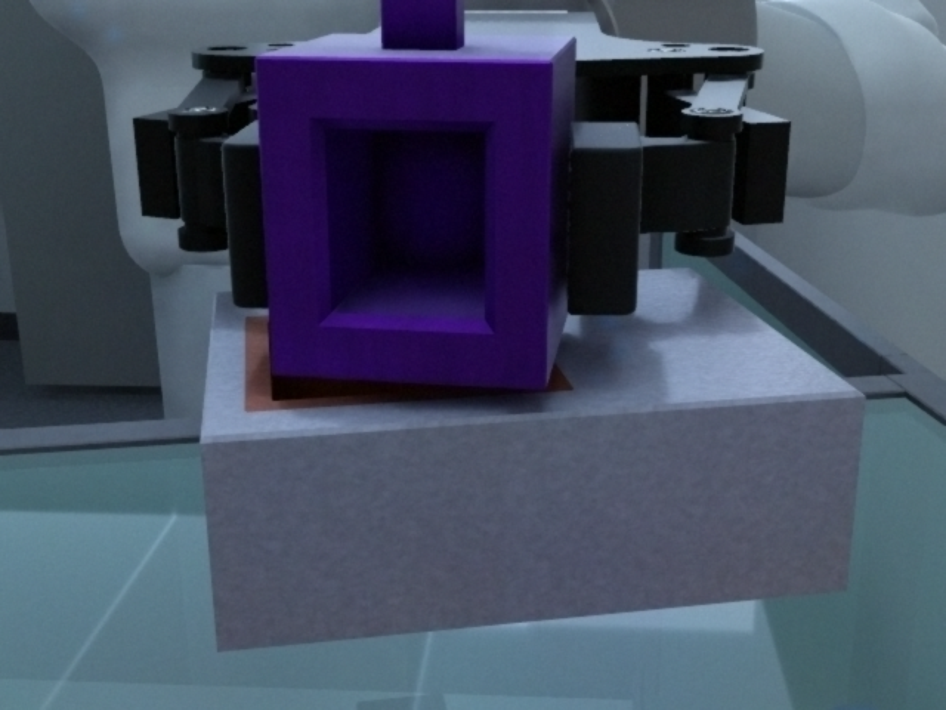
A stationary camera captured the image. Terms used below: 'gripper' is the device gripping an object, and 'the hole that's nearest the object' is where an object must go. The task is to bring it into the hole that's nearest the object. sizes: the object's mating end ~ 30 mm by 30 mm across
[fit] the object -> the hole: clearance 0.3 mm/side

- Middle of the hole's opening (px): (394, 350)
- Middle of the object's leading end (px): (432, 340)
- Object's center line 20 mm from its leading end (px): (430, 172)
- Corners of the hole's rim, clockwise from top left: (267, 321), (493, 308), (543, 383), (271, 401)
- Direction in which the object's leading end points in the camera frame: [0.00, 0.95, 0.32]
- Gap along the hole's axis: 3.1 mm
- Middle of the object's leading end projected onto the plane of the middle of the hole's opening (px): (432, 365)
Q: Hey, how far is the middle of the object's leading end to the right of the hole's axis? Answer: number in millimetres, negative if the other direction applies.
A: 4.6
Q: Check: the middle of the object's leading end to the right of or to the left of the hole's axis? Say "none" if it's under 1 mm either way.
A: Right
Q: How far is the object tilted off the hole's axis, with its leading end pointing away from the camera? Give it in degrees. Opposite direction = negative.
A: 0
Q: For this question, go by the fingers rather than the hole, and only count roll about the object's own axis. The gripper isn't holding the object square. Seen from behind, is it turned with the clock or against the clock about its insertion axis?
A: It's turned with the clock.
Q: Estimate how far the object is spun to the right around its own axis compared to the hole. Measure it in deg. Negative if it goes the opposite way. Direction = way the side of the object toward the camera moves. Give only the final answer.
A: -19
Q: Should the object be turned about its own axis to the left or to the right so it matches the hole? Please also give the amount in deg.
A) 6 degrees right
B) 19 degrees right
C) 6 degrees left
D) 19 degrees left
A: B
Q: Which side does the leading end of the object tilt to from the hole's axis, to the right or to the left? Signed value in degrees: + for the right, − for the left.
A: 0
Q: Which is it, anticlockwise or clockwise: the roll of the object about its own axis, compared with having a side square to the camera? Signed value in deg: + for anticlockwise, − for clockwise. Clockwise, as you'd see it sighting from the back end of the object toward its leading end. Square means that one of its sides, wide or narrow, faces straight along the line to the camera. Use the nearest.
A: -11
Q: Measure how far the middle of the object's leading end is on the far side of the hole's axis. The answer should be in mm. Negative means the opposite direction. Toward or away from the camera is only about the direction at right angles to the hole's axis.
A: -6.1
